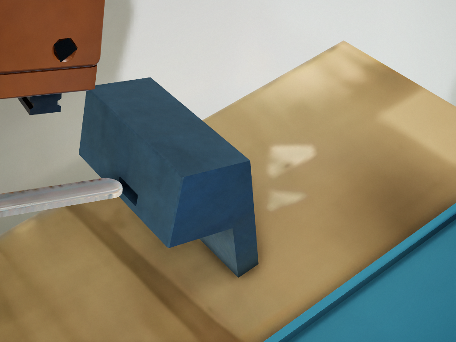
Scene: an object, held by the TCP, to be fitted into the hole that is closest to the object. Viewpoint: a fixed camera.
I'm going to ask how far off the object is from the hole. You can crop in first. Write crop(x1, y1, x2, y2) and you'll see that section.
crop(40, 140, 160, 260)
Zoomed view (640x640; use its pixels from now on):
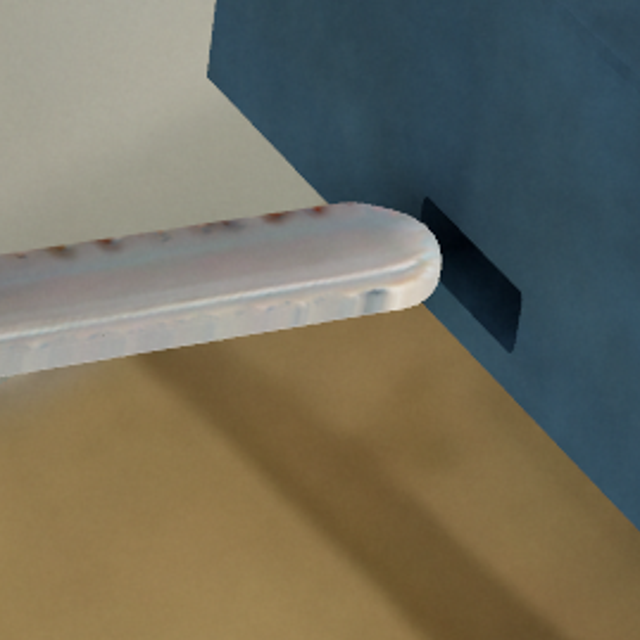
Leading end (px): [436, 248]
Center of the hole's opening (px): [468, 274]
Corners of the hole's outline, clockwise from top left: [424, 192], [523, 294], [512, 357], [414, 255]
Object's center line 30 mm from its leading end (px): [27, 313]
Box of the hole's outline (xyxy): [414, 192, 523, 357]
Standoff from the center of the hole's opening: 0.0 cm
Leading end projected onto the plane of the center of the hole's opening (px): [440, 247]
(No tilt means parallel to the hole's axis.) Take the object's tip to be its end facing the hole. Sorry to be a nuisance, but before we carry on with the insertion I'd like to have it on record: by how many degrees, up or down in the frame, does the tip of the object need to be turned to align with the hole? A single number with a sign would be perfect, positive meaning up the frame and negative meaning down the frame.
+4°
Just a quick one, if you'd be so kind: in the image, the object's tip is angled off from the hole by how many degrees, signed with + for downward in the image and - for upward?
+4°
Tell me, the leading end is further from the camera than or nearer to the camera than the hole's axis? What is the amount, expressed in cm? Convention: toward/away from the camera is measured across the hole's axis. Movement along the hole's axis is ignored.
Further, 0.3 cm
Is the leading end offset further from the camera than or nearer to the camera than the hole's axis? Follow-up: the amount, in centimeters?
Further, 0.3 cm
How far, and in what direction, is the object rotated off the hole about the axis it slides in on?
8 degrees clockwise
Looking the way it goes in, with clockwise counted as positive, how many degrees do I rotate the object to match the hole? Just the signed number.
-8
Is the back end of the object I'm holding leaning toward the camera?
No.
